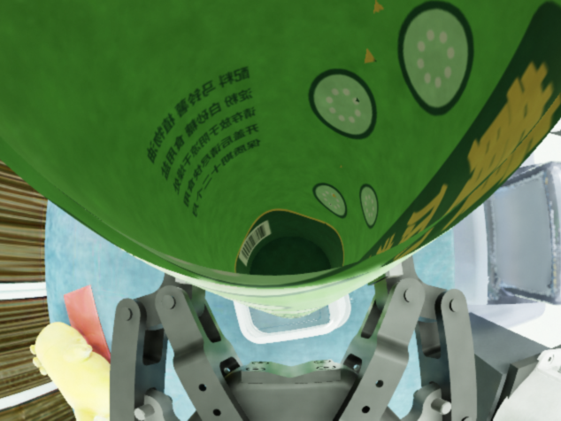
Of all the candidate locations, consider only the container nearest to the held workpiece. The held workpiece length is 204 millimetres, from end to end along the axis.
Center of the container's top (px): [275, 276]
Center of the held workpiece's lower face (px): [290, 276]
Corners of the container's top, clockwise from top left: [218, 223], [308, 200], [338, 328], [245, 343]
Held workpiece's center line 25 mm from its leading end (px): [290, 269]
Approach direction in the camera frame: [0.18, 0.14, 0.97]
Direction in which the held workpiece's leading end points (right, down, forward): [0.05, 0.44, 0.90]

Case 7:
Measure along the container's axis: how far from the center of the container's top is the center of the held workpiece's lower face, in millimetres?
Hard to tell from nearly end-on: roughly 14 to 36 mm. A side view would help.
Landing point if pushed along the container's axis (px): [293, 273]
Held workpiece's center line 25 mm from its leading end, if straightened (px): [285, 281]

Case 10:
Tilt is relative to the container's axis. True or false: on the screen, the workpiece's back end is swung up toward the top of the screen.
True

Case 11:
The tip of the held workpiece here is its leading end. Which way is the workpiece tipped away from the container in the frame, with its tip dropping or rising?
dropping

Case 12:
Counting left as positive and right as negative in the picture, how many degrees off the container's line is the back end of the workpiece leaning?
-7.5°

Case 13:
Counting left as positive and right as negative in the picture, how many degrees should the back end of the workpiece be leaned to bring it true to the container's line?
7.5°

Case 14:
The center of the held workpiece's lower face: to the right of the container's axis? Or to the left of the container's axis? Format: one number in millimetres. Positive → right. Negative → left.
+15.6

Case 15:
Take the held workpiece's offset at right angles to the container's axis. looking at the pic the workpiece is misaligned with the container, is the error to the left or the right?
to the right

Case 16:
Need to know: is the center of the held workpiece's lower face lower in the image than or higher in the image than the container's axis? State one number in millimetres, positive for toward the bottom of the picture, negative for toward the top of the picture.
-2.5
